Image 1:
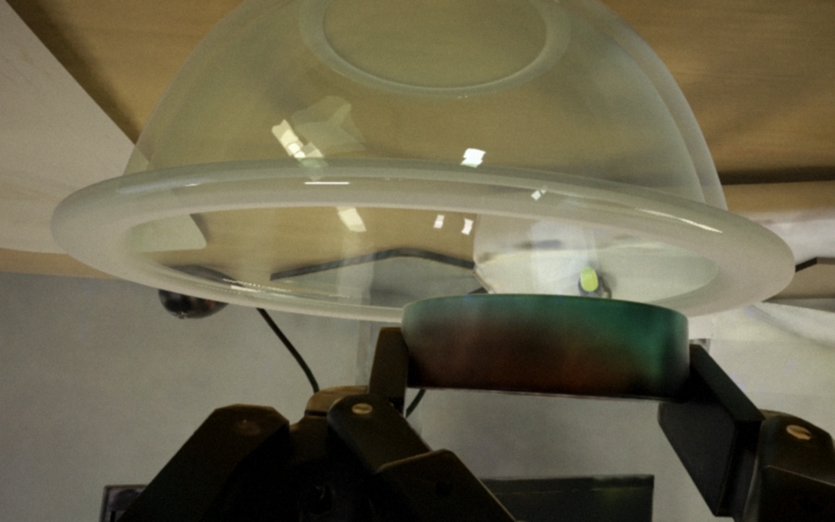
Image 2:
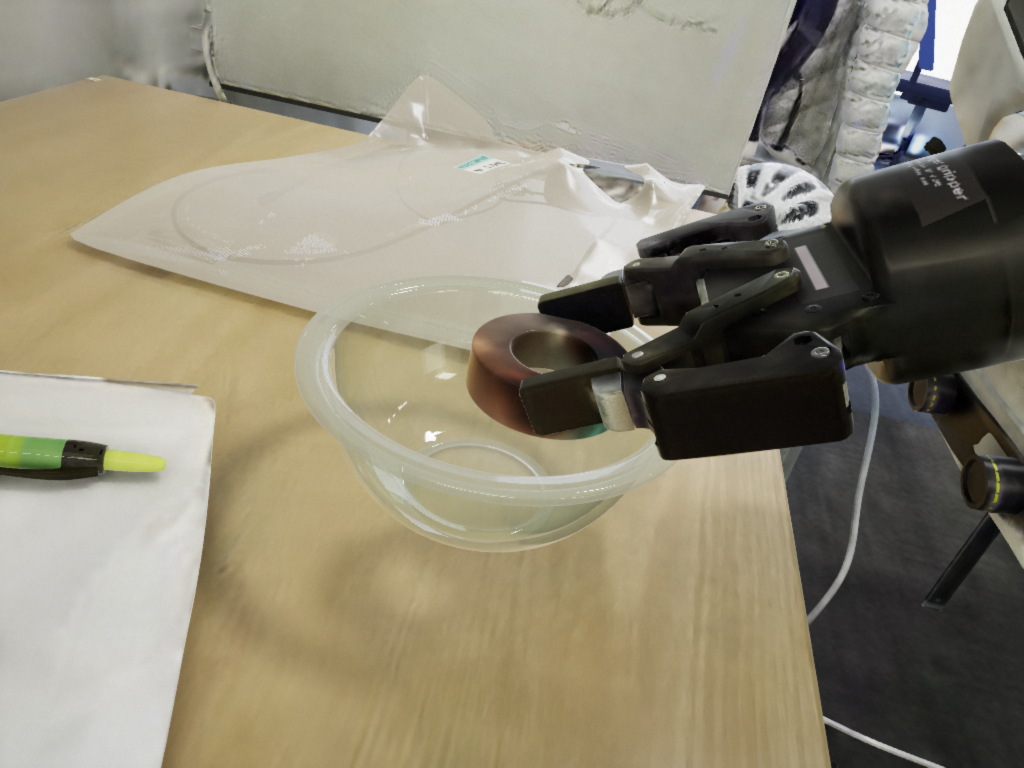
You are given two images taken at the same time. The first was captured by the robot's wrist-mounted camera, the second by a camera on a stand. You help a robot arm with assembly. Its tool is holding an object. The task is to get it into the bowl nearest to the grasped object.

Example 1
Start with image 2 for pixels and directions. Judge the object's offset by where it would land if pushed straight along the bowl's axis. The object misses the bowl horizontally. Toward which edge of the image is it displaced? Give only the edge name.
right
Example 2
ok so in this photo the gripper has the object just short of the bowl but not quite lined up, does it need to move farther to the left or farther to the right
farther to the left
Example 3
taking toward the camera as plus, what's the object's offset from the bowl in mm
+29.2 mm
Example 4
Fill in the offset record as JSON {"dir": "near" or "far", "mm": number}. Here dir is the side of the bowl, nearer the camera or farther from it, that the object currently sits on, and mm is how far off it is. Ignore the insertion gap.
{"dir": "near", "mm": 29.2}
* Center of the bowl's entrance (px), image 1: (419, 290)
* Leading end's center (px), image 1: (540, 314)
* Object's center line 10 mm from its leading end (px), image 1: (539, 356)
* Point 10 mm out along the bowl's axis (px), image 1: (416, 327)
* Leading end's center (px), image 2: (545, 391)
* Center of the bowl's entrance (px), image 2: (501, 360)
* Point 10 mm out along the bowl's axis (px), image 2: (504, 341)
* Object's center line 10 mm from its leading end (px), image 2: (549, 371)
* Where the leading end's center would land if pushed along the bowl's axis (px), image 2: (541, 405)
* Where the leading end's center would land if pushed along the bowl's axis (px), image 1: (540, 284)
